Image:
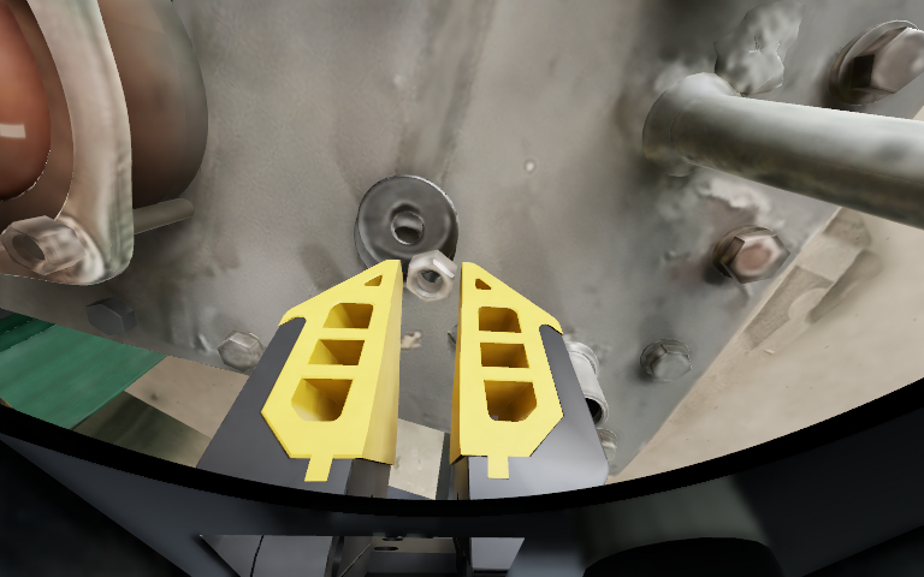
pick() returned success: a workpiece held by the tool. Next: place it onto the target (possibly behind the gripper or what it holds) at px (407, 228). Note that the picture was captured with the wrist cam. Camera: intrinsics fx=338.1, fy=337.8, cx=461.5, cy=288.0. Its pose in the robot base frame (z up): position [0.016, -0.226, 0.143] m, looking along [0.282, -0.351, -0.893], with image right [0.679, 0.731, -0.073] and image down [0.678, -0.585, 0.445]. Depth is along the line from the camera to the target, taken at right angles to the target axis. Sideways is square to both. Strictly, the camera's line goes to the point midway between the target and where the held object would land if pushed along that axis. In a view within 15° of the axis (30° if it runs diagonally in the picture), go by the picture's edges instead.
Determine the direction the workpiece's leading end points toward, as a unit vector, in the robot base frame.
[-0.05, 0.09, -0.99]
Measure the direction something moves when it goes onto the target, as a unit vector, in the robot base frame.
[0.00, 0.00, -1.00]
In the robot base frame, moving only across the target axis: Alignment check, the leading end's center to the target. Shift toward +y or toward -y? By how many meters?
-y, 0.007 m
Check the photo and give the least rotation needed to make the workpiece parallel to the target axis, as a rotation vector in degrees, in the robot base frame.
[-5, -3, 0]
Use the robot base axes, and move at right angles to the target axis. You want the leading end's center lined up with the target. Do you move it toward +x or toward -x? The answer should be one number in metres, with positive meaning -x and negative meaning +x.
0.015
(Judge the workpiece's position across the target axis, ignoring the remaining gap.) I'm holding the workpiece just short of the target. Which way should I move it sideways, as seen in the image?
Left.
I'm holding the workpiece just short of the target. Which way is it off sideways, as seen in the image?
Right.
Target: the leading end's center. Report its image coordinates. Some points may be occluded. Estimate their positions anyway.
(433, 271)
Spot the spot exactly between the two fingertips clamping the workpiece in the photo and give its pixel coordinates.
(431, 266)
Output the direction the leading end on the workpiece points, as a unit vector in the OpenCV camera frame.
[0.10, -0.53, 0.84]
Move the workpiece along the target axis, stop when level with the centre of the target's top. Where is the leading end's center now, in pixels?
(444, 242)
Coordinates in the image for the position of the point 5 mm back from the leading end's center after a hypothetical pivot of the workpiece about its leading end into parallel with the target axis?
(431, 277)
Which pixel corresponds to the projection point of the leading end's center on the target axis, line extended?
(387, 254)
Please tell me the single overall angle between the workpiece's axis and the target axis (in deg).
5.9°
